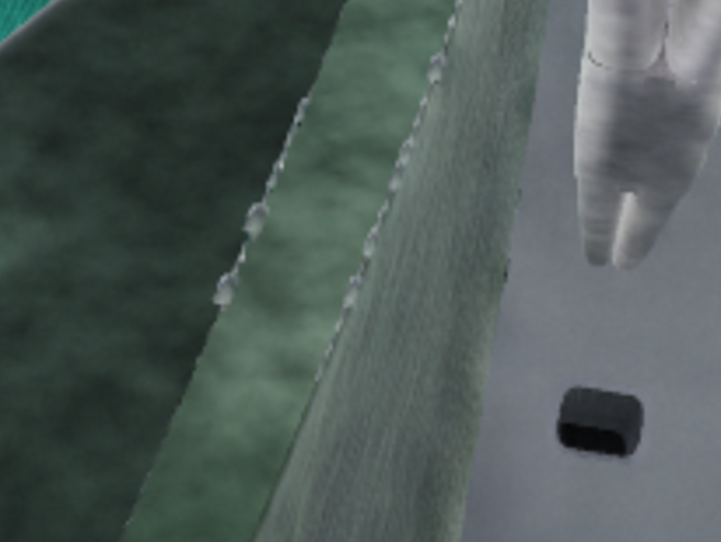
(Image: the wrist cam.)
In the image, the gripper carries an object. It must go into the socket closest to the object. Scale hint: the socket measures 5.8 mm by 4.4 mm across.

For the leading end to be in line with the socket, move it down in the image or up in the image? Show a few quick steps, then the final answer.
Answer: Leading end at (611, 254), socket at (600, 421)
Gap along the axis ≈ 27.1 mm
Pushed straight in, it lands at (574, 360)
Its miss has a component of 60.4 px up in the image
Scale that way ≈ 14.18 px/mm
Offset = 60.4 / 14.18 = 4.3 mm
Answer: down
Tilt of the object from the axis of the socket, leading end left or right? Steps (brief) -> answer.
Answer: Leading end at (611, 254)
30 mm back along its center line: (654, 89)
If it were straight, that would be at (671, 87)
The difference has a component of 17.0 px left
At about 20.57 px/mm, that's 17.0 / 20.57 = 0.8 mm
Its back end leans asin(0.8 / 30) = 2° that way, so its leading end points right
Answer: right
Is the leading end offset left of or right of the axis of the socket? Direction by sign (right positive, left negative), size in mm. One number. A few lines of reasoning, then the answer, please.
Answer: Leading end at (611, 254), socket at (600, 421)
Gap along the axis ≈ 27.1 mm
Pushed straight in, it lands at (574, 360)
Its miss has a component of 27.7 px left
Scale that way ≈ 14.51 px/mm
Offset = 27.7 / 14.51 = 1.9 mm
Answer: -1.9
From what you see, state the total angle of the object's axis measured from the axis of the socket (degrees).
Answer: 2°
